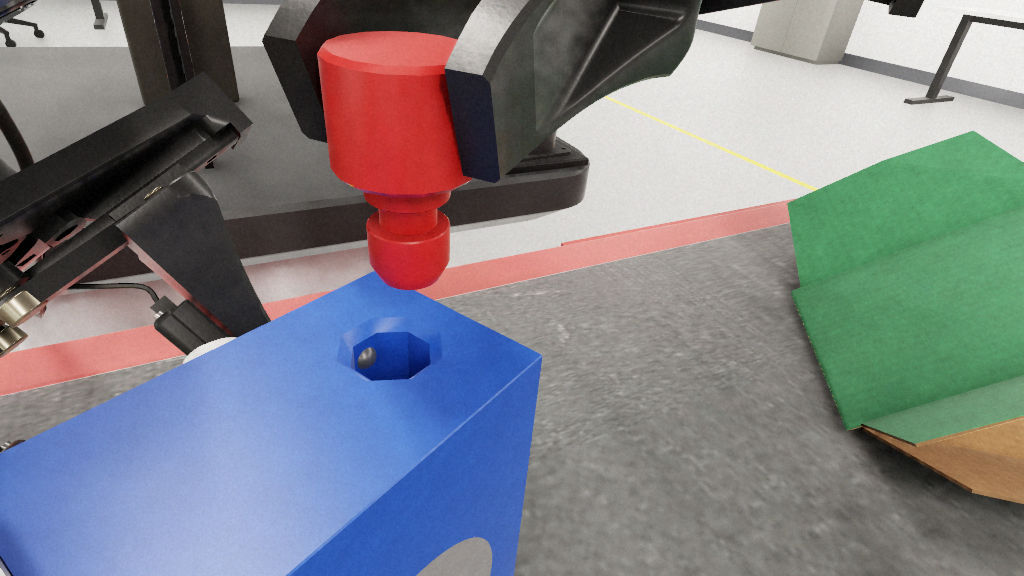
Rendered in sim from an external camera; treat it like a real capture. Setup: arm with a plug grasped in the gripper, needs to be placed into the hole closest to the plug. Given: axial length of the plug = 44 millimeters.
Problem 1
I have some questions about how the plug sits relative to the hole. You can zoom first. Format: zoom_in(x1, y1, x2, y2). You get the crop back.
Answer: zoom_in(140, 0, 650, 510)
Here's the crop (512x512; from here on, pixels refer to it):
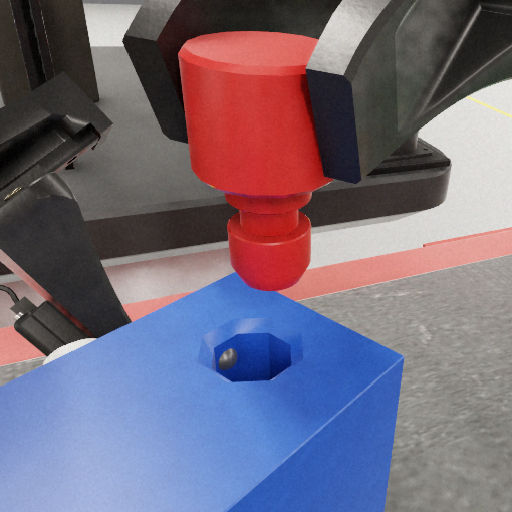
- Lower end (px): (271, 275)
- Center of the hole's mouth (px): (251, 348)
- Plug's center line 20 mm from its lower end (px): (268, 185)
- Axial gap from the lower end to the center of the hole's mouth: 17.7 mm
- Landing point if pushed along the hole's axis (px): (272, 343)

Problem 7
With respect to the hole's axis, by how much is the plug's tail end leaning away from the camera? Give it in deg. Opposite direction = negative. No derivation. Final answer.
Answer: -2

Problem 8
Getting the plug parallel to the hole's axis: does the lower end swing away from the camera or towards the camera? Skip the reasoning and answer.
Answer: Towards

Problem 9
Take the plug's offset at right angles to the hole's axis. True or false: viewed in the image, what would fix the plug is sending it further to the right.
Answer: False

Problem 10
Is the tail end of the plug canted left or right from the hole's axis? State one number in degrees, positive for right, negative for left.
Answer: -1

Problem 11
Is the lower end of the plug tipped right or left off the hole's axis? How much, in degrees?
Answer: 1° right

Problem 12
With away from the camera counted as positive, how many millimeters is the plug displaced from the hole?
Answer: 1.3 mm

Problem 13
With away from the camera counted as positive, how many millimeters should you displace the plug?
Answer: -1.3 mm
